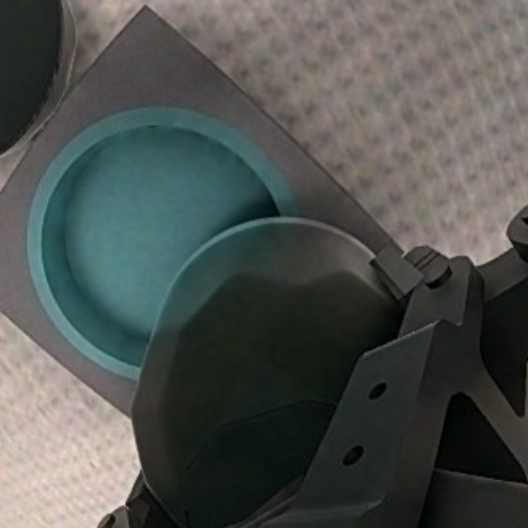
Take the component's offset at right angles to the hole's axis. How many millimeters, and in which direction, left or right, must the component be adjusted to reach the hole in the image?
43 mm, left
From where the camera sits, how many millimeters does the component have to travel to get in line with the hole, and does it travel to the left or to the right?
43 mm, to the left
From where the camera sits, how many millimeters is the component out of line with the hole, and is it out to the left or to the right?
43 mm, to the right
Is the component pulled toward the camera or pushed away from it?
pushed
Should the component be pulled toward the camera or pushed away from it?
pulled
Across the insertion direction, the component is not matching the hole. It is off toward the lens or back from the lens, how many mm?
Back from the lens, 15 mm.
